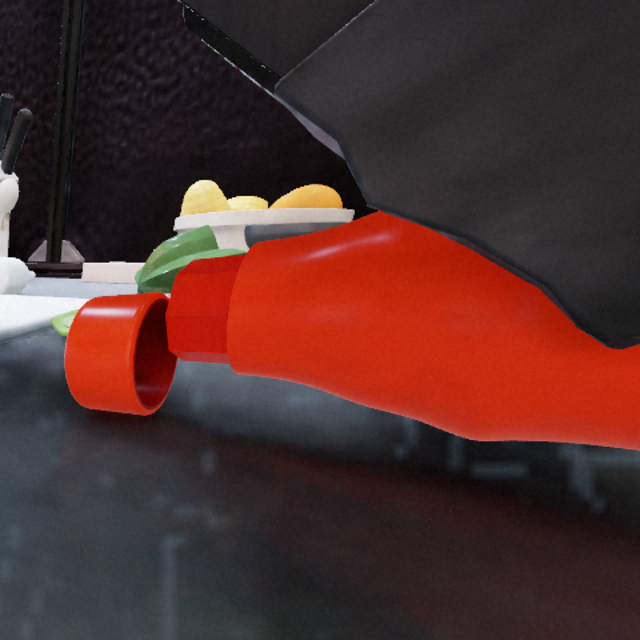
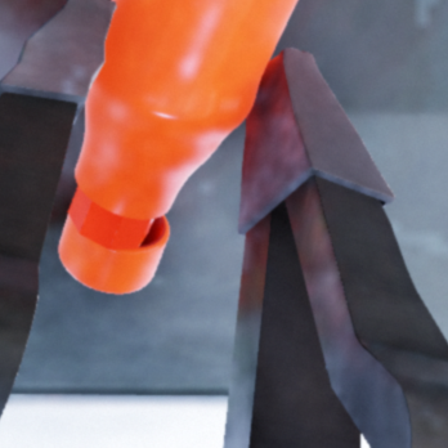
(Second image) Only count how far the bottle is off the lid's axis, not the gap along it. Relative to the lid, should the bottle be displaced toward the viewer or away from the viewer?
Away from the viewer
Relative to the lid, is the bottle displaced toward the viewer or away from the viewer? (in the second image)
Toward the viewer
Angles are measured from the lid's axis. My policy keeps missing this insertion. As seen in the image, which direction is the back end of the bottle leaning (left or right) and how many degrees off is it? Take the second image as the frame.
Right, 3 degrees
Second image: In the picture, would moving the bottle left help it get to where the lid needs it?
No
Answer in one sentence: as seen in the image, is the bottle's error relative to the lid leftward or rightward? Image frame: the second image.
Its error is leftward.
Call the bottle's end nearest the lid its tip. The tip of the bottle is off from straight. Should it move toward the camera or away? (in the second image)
away
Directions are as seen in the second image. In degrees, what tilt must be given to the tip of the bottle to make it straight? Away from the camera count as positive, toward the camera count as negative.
+2°
